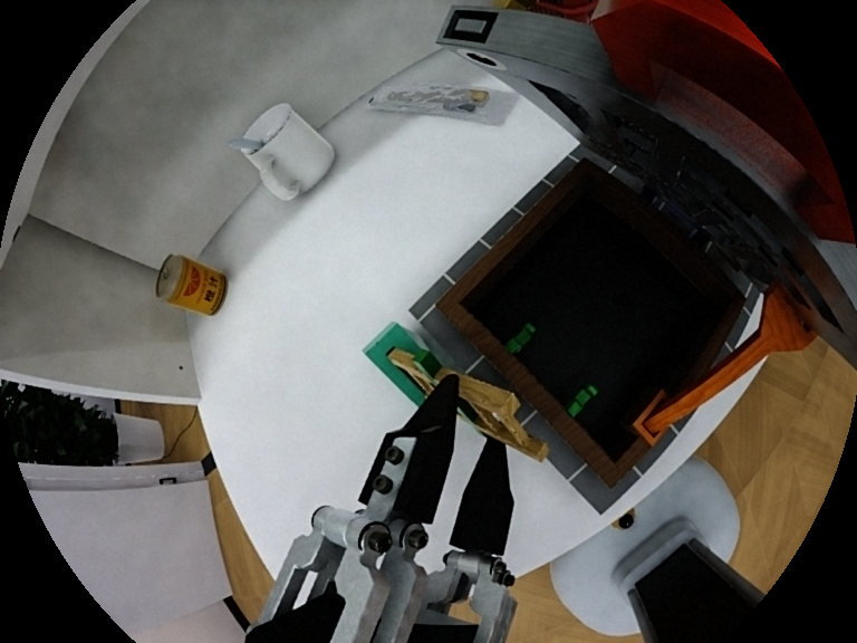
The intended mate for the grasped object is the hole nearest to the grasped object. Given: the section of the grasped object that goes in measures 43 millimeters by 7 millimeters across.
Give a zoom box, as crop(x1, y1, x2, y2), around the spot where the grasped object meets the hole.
crop(310, 220, 580, 490)
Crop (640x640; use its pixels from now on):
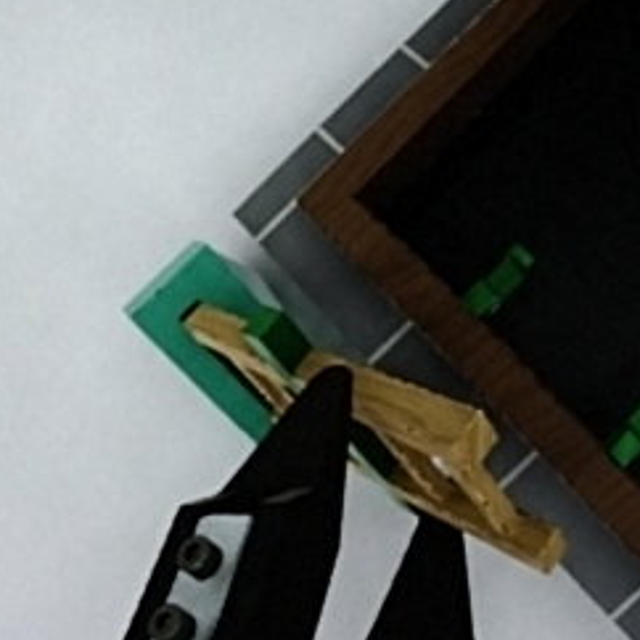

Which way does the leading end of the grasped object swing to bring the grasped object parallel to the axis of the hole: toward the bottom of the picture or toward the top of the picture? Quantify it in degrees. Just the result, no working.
down, 2 degrees

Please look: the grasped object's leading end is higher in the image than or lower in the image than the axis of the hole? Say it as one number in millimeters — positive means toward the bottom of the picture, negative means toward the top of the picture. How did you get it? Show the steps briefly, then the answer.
Leading end at (243, 369), hole at (242, 364)
Gap along the axis ≈ 10.5 mm
Pushed straight in, it lands at (232, 360)
Its miss has a component of 4.9 px toward the top of the picture
Scale that way ≈ 3.61 px/mm
Offset = 4.9 / 3.61 = 1.4 mm
=> -1.4

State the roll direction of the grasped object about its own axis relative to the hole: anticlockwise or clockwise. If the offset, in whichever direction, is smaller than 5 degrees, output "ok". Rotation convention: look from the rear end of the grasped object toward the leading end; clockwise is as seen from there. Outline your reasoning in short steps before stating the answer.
Across its leading end, its midline runs from (234, 379) to (252, 359)
Matched to the hole, that would run from (234, 379) to (252, 359)
So it's rolled about 0°
=> ok

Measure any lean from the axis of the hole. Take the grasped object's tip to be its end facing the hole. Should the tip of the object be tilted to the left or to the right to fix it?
The tip should be tilted to the right.

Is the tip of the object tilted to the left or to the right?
The tip is tilted to the left.

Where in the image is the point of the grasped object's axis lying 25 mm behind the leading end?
(297, 397)
